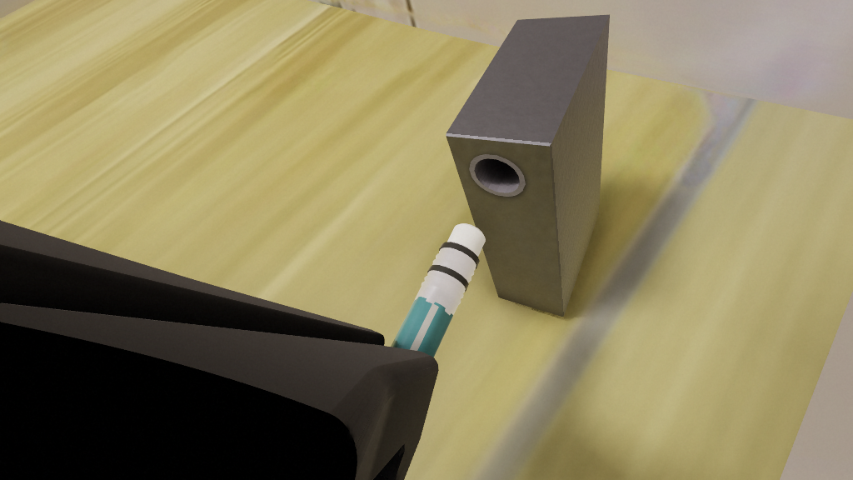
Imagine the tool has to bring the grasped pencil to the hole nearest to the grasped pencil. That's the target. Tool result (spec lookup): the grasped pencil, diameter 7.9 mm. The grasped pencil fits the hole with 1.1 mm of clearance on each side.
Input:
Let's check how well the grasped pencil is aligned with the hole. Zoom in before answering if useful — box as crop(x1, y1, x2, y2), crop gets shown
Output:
crop(300, 150, 580, 430)
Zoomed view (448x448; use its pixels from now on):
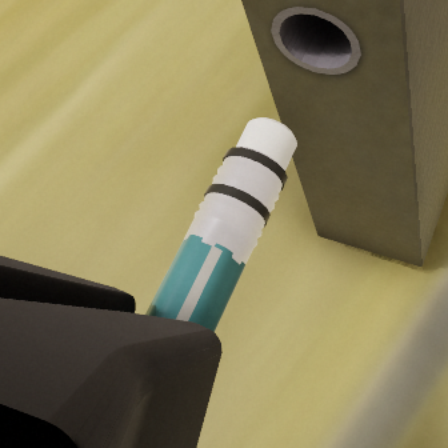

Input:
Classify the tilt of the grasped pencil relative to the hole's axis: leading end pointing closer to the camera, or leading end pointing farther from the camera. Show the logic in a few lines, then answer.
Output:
Leading end at [274, 130]
20 mm back along its center line: [202, 275]
If it were straight, that would be at [201, 272]
The difference has a component of 2.4 px farther from the camera
At about 2.47 px/mm, that's 2.4 / 2.47 = 1.0 mm
Its rear end leans asin(1.0 / 20) = 3° that way, so its leading end points closer to the camera
Answer: closer

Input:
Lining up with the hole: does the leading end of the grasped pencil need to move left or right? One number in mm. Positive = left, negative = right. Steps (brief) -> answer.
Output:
Leading end at [274, 130], hole at [314, 42]
Gap along the axis ≈ 14.9 mm
Pushed straight in, it lands at [318, 43]
Its miss has a component of 3.8 px right
Scale that way ≈ 7.56 px/mm
Offset = 3.8 / 7.56 = 0.5 mm
Answer: 0.5

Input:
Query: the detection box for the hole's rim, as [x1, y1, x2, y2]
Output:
[279, 13, 351, 68]

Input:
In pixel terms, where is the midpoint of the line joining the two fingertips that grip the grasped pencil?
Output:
[152, 370]

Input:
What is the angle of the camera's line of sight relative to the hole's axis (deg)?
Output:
52 degrees
